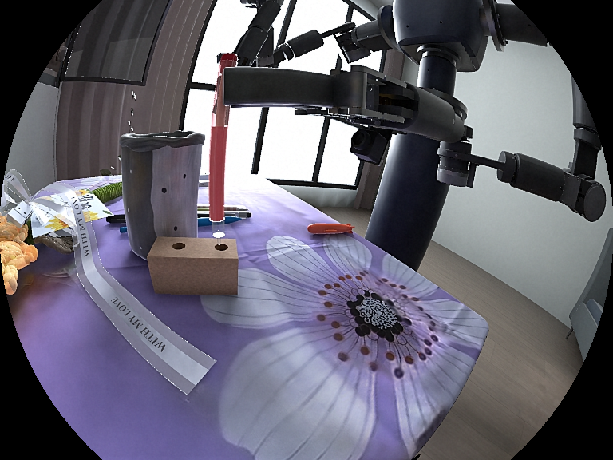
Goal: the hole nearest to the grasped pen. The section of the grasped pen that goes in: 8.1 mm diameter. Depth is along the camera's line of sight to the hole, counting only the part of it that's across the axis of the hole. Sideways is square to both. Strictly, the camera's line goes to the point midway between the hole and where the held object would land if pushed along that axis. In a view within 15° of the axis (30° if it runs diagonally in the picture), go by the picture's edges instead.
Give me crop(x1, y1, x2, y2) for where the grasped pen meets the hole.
crop(170, 190, 270, 290)
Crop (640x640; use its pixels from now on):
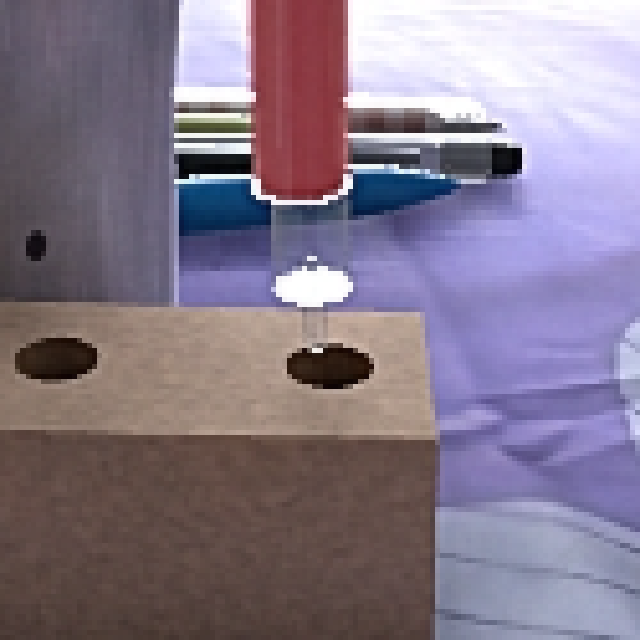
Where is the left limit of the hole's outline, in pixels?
(284, 365)
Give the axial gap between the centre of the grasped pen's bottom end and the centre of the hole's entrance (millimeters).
0.1
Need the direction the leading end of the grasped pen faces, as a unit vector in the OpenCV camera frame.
[-0.14, 0.90, 0.41]
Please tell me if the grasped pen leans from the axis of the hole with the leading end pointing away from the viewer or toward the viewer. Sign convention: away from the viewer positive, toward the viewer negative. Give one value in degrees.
1
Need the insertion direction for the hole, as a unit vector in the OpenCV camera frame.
[-0.19, 0.91, 0.38]
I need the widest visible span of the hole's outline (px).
89
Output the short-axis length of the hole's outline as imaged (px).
45
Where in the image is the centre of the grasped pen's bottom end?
(316, 349)
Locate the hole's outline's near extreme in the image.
(329, 389)
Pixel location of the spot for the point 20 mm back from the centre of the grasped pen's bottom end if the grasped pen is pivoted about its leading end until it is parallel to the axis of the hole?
(321, 174)
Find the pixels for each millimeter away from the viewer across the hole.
4.7
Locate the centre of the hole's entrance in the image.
(329, 365)
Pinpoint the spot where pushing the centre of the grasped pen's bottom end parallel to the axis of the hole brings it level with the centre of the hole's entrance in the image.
(316, 350)
